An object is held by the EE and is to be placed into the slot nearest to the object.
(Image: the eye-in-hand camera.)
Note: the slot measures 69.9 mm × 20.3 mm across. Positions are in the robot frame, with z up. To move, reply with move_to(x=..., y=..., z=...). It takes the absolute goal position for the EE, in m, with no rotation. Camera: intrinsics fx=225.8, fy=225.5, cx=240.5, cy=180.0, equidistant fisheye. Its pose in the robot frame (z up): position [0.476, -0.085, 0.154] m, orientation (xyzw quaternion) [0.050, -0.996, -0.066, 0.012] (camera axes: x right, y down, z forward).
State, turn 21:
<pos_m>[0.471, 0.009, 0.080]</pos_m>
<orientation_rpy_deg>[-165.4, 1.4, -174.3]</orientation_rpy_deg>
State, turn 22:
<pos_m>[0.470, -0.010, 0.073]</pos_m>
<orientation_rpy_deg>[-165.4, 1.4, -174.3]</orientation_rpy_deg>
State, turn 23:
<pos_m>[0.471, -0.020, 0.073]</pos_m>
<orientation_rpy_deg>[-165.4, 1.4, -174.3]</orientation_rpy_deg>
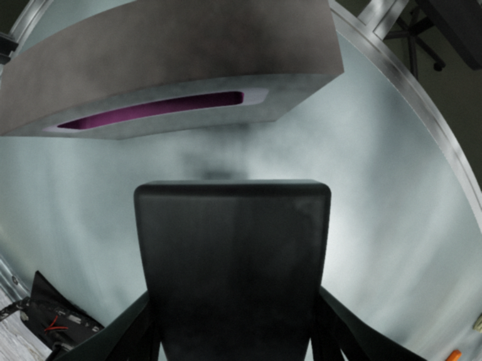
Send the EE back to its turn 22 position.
move_to(x=0.470, y=-0.010, z=0.073)
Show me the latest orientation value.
[-165.4, 1.4, -174.3]
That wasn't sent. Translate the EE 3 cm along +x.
move_to(x=0.501, y=-0.020, z=0.073)
